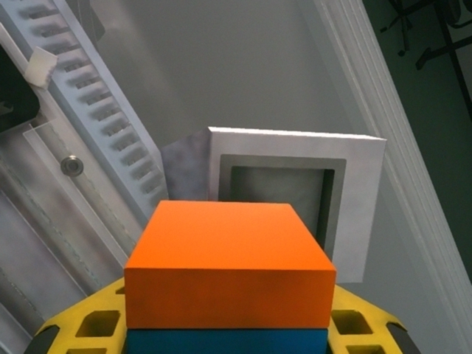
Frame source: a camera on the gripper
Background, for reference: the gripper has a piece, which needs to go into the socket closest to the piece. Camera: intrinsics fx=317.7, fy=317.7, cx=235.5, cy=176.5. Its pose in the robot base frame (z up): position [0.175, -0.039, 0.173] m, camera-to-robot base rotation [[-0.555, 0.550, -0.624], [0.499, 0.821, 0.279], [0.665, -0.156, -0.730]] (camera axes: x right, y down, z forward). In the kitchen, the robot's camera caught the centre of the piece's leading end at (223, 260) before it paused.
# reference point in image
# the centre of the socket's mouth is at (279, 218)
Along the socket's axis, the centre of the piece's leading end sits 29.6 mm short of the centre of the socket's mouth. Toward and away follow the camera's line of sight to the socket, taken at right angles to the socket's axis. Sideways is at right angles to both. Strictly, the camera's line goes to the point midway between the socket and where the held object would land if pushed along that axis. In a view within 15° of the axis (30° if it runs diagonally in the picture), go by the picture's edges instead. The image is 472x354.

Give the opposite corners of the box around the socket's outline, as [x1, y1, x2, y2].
[225, 165, 335, 265]
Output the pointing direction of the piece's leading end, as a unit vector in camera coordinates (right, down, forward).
[-0.06, -0.24, 0.97]
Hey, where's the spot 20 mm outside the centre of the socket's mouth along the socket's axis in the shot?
(291, 232)
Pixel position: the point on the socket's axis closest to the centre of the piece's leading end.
(297, 241)
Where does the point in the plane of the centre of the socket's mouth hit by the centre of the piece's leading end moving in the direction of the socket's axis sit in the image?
(217, 233)
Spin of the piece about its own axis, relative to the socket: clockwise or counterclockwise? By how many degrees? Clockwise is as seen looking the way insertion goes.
1 deg counterclockwise
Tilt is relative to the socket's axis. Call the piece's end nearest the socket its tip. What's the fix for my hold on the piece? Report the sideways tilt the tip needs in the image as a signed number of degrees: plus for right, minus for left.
-4°
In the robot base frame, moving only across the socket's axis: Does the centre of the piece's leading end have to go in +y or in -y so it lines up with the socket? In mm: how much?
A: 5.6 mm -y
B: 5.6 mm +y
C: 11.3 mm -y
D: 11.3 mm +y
D
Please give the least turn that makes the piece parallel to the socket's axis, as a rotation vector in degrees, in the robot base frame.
[-2, -4, 2]
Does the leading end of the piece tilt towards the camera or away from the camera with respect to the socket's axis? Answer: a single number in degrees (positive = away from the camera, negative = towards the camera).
+2
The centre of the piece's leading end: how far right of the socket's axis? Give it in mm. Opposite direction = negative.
-34.0
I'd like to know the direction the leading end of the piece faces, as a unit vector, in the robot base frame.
[-0.70, 0.04, -0.71]
